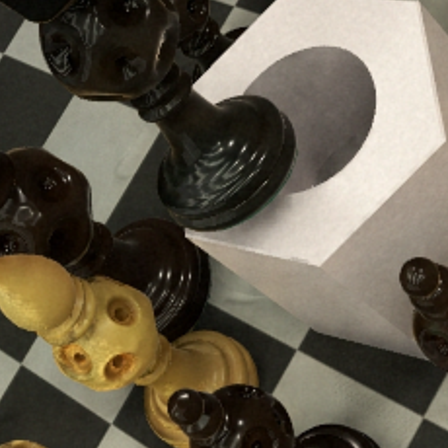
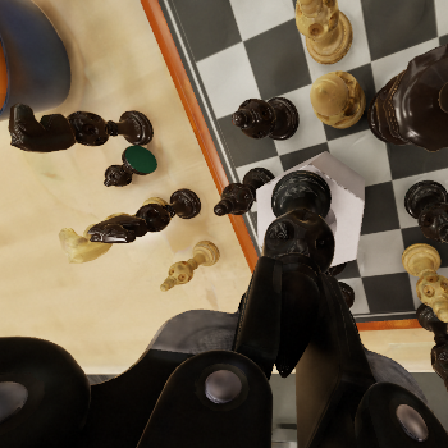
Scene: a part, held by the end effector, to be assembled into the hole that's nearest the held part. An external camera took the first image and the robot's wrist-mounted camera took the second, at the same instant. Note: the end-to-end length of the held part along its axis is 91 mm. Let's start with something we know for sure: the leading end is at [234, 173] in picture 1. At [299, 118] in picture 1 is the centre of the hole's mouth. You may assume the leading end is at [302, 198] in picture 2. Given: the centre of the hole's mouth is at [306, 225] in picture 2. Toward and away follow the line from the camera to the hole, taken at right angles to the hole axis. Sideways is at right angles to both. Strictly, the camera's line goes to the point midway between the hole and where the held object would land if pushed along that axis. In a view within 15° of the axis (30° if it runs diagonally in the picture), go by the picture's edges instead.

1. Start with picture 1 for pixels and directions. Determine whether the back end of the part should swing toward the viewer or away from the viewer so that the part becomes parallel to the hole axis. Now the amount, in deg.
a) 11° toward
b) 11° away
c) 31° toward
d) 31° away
a
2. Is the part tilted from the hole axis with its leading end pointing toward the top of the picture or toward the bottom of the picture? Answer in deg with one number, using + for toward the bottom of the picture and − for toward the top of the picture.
+6
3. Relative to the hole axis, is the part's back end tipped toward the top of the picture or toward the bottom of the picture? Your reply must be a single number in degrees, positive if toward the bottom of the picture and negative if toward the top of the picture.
-6
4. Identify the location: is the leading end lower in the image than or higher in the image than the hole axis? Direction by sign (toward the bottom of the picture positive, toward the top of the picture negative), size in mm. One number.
+17.7
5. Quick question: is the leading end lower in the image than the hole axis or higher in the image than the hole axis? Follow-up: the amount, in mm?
Lower, 17.7 mm
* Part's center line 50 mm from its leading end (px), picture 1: [94, 18]
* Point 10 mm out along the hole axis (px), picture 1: [276, 97]
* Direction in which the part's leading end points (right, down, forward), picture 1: [0.56, 0.61, 0.56]
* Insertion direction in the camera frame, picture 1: [0.54, 0.45, 0.71]
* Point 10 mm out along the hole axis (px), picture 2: [302, 232]
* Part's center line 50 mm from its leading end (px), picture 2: [297, 254]
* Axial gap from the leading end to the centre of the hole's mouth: 4.9 mm
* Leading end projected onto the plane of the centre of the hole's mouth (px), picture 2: [304, 195]
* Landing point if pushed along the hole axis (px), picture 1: [246, 183]
